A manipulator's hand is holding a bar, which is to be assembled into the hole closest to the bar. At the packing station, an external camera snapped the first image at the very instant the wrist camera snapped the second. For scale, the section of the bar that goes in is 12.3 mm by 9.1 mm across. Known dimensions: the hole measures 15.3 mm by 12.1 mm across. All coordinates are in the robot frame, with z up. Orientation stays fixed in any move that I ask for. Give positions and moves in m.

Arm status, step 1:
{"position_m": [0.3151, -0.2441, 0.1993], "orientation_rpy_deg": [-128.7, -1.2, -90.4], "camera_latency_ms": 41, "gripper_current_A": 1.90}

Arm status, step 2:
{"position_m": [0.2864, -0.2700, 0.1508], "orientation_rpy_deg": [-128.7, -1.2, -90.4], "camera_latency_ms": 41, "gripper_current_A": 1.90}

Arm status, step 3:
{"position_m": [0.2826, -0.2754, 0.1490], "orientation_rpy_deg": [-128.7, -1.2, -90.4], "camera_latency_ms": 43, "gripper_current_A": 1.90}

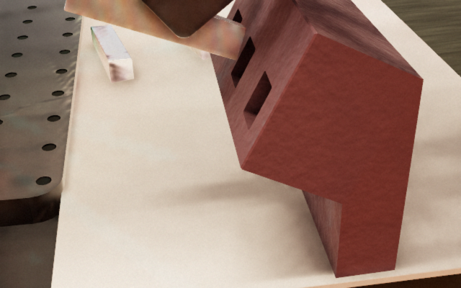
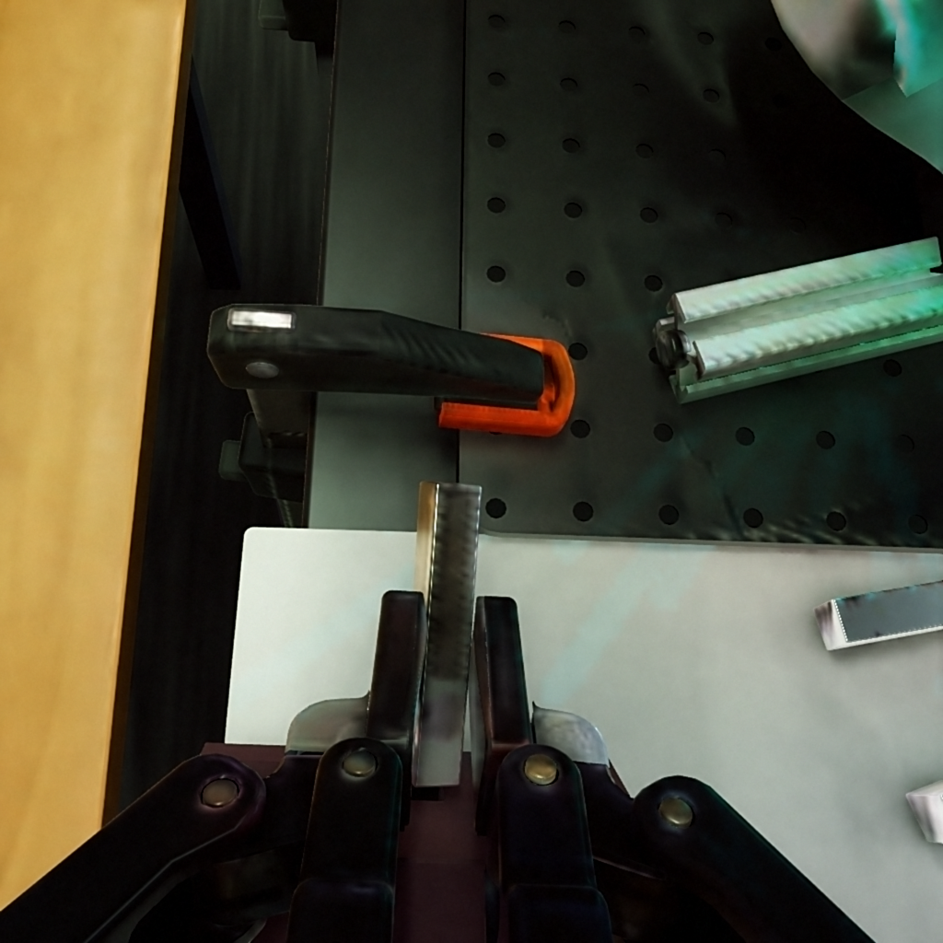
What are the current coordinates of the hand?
[0.2826, -0.2754, 0.1490]
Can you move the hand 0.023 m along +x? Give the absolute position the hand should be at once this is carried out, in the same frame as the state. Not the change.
[0.3056, -0.2754, 0.1490]
